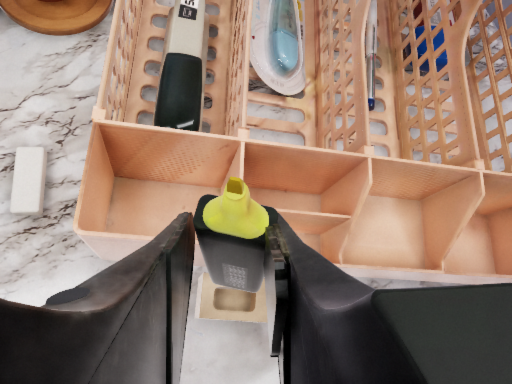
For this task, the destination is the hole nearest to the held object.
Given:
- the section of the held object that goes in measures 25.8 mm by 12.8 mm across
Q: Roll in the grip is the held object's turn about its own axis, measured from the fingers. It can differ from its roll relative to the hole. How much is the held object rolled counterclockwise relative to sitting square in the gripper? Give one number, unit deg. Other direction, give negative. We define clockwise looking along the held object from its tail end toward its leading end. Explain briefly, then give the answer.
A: Across its leading end, its midline runs from [213, 272] to [260, 282]
Square in the fingers, that would run from [212, 277] to [261, 277]
So it's rolled about 13° clockwise
Final answer: -13

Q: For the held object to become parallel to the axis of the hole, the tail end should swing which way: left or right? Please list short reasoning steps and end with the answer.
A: Leading end at [237, 277]
50 mm back along its center line: [236, 242]
If it were straight, that would be at [261, 264]
The difference has a component of 24.0 px left
At about 2.55 px/mm, that's 24.0 / 2.55 = 9.4 mm
Its tail end leans asin(9.4 / 50) = 11° that way, so its leading end points right
Final answer: Right

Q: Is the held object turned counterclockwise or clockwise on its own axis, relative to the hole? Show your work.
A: Across its leading end, its midline runs from [213, 272] to [260, 282]
Matched to the hole, that would run from [212, 276] to [261, 278]
So it's rolled about 10° clockwise
Final answer: Clockwise

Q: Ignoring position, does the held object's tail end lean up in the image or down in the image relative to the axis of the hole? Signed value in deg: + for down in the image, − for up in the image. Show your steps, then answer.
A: Leading end at [237, 277]
50 mm back along its center line: [236, 242]
If it were straight, that would be at [261, 264]
The difference has a component of 21.8 px up in the image
At about 2.6 px/mm, that's 21.8 / 2.6 = 8.4 mm
Its tail end leans asin(8.4 / 50) = 10° that way, so its leading end points down in the image
Final answer: -10

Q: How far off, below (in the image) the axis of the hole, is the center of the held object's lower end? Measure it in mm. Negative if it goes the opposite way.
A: -7.5
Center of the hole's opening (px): [234, 299]
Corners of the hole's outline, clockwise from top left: [214, 286], [256, 289], [255, 312], [212, 309]
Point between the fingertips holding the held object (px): [233, 208]
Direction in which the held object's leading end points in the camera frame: [-0.04, 0.47, 0.88]
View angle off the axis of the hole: 11°
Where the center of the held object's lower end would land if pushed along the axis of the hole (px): [220, 286]
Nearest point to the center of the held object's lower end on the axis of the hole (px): [256, 293]
